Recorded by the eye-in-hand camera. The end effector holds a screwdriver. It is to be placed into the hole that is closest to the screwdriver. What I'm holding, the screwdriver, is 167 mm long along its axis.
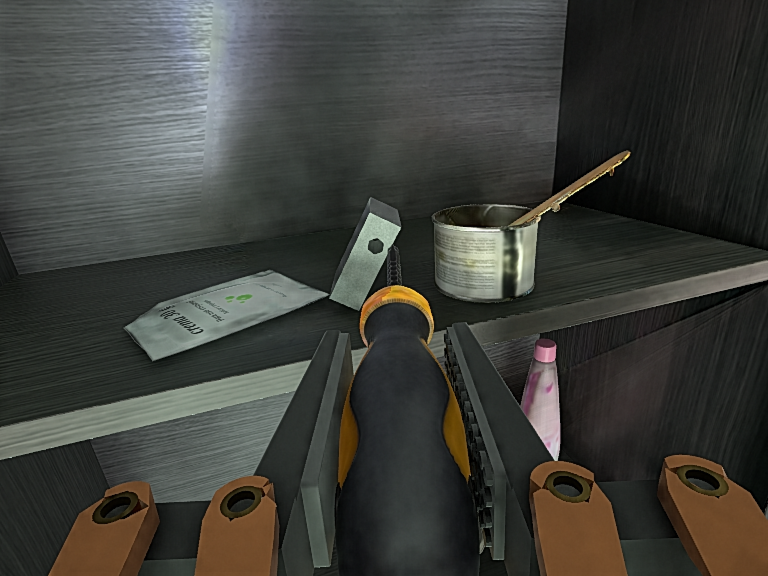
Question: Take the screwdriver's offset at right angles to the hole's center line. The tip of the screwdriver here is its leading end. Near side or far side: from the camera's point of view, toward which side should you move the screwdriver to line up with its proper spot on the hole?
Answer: Far side
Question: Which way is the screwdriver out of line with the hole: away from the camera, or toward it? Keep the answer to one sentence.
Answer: It is out of line toward the camera.
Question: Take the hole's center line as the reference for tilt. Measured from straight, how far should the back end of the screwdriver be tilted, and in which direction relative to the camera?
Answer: 5°, toward the camera
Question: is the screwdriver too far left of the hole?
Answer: no
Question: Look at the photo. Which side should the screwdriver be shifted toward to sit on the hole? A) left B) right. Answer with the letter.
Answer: A
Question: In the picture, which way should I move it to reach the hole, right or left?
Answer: left
